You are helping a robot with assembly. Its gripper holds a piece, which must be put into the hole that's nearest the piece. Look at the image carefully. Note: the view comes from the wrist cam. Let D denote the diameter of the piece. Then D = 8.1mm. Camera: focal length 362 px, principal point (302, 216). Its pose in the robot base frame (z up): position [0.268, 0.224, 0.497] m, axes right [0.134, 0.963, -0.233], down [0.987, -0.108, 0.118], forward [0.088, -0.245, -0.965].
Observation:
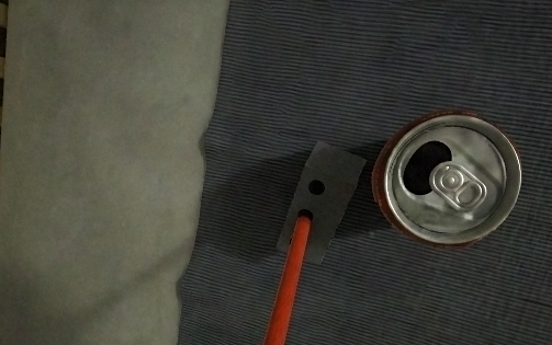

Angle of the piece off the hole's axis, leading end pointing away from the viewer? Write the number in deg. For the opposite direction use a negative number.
-1

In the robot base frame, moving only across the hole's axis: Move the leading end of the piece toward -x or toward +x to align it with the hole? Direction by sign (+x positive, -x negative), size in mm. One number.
2

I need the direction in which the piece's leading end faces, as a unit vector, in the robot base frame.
[-0.47, 0.00, -0.88]

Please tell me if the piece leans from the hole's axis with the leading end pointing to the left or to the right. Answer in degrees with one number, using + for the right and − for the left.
-5

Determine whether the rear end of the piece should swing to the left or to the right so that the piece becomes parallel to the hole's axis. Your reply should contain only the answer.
Left

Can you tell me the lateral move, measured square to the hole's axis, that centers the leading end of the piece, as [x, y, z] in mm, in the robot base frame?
[1.9, -1.9, -1.0]

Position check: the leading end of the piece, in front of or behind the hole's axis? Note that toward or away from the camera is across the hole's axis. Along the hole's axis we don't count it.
In front

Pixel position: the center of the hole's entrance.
(305, 215)

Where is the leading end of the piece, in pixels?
(304, 221)

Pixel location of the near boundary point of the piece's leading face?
(306, 215)

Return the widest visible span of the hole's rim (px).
16 px

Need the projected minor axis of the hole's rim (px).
13 px

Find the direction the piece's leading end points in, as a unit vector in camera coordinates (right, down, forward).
[0.14, -0.57, 0.81]

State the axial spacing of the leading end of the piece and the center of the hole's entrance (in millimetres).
10 mm

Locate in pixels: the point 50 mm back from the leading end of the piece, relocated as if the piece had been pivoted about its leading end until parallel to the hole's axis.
(280, 276)

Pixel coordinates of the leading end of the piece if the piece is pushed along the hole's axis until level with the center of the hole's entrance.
(307, 212)

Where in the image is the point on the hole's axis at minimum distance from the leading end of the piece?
(301, 224)

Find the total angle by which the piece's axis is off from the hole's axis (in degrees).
5°
